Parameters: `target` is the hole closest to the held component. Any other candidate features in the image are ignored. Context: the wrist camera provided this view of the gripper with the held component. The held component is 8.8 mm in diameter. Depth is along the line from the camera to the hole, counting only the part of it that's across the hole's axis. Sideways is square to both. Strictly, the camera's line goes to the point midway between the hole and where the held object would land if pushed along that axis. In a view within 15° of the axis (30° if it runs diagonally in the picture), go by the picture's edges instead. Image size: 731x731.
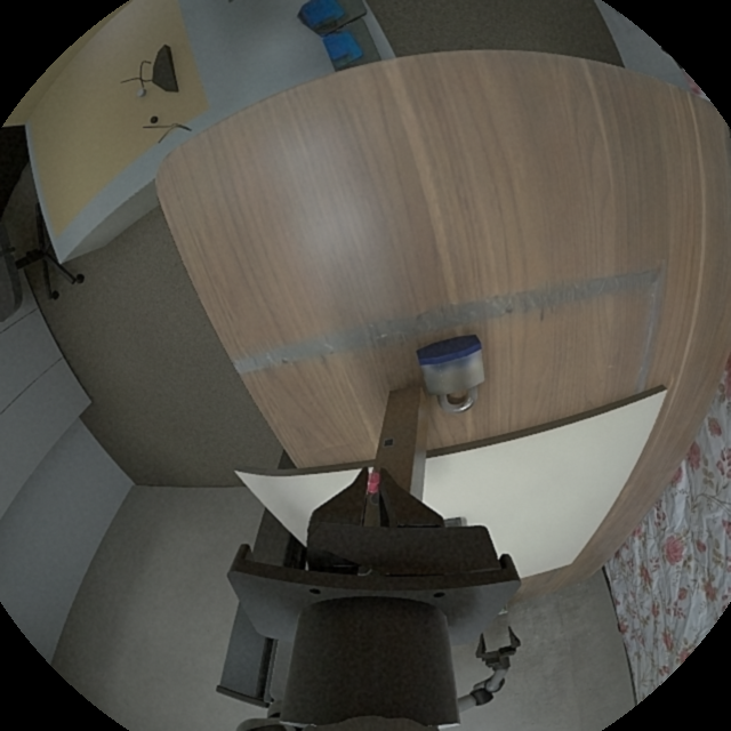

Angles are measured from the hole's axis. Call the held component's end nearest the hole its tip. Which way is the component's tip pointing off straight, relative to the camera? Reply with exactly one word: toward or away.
away
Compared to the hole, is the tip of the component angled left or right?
Left.
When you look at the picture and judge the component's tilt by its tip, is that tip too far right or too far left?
The tip is too far left.
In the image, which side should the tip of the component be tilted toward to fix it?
Right
